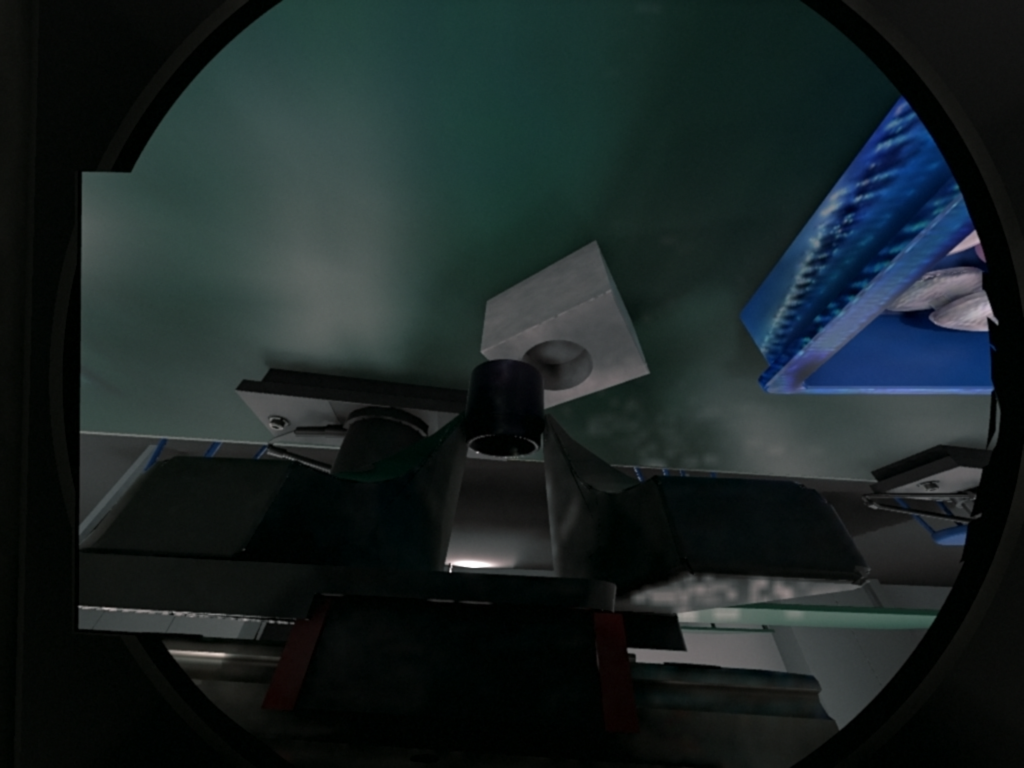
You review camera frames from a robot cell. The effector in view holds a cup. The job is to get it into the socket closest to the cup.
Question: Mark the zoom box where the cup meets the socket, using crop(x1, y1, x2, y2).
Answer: crop(380, 270, 650, 540)
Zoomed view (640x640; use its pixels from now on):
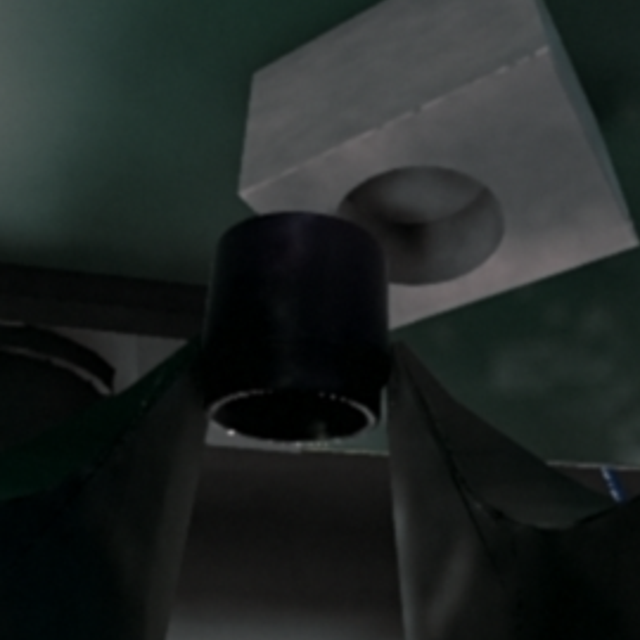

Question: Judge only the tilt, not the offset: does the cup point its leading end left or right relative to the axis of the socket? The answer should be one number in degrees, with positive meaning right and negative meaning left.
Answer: 1

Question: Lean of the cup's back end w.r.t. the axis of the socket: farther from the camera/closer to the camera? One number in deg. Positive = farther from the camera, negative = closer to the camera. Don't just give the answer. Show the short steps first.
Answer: If it were straight, the cup would be seen about 49° from end-on
It's seen about 59° from end-on
Its back end leans 59 - 49 = 10° farther from the camera, so its leading end points closer to the camera
So: 10

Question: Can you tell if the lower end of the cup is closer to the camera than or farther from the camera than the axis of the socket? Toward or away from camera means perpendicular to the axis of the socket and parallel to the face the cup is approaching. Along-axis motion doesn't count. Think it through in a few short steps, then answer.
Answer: Leading end at [301, 258], socket at [417, 231]
Gap along the axis ≈ 12.5 mm
Pushed straight in, it lands at [303, 216]
Its miss has a component of 17.9 px closer to the camera
Scale that way ≈ 3.02 px/mm
Offset = 17.9 / 3.02 = 5.9 mm
So: Closer
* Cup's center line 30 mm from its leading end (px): [295, 390]
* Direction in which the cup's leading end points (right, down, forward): [0.03, -0.87, 0.50]
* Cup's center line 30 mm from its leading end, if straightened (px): [295, 378]
